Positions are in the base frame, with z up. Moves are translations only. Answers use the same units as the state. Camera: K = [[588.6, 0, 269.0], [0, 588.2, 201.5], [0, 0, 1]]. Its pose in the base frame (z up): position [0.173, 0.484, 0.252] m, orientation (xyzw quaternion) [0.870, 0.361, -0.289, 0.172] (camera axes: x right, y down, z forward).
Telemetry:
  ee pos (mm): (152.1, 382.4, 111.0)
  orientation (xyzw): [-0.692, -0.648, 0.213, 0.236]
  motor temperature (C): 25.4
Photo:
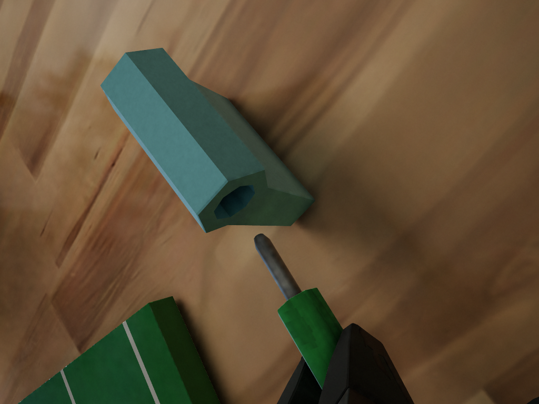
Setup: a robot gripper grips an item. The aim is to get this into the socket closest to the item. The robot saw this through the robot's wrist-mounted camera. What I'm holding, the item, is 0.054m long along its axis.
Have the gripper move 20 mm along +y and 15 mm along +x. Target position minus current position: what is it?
(15.0, 20.0, 0.0)
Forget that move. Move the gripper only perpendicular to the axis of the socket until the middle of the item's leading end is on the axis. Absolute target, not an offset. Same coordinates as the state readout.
(151.9, 388.8, 118.5)
